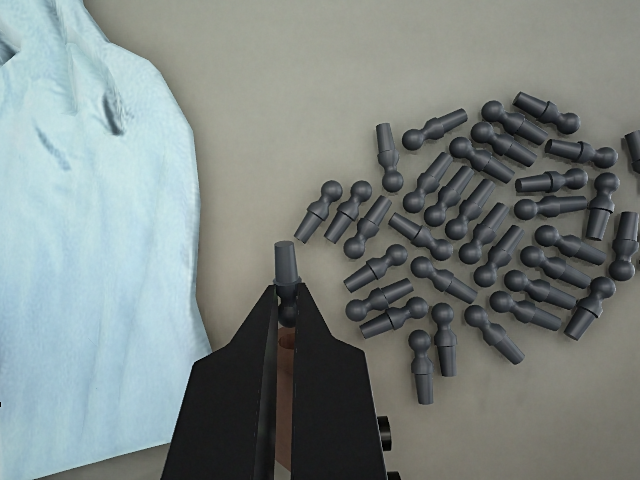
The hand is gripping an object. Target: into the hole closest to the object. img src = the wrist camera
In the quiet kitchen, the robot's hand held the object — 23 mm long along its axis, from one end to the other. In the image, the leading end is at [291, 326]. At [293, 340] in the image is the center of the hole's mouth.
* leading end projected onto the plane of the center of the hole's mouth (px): [291, 341]
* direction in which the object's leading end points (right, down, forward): [0.05, 0.94, 0.33]
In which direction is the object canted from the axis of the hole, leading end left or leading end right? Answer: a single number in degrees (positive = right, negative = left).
1
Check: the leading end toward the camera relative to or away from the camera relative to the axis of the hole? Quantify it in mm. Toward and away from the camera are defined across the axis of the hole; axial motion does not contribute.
toward, 0.4 mm
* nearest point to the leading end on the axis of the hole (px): [292, 325]
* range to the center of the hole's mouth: 11.8 cm
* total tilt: 2°
